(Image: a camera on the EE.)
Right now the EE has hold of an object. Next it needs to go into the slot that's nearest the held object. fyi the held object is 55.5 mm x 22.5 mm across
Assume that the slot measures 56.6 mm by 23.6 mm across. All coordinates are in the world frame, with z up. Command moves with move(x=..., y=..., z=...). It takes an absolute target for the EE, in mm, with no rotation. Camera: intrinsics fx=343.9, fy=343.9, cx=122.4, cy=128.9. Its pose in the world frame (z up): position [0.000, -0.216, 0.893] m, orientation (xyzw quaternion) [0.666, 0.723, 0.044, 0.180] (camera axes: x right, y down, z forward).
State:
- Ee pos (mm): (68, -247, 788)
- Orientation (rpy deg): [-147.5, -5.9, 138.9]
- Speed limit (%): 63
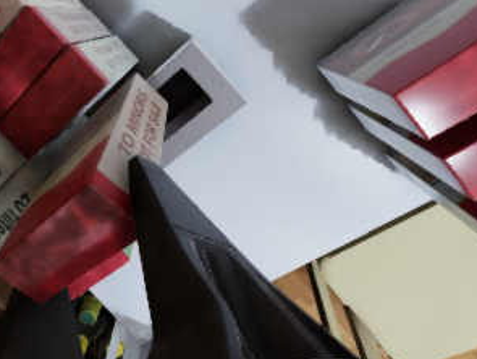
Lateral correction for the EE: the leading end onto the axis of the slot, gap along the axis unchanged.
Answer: move(x=67, y=-226, z=788)
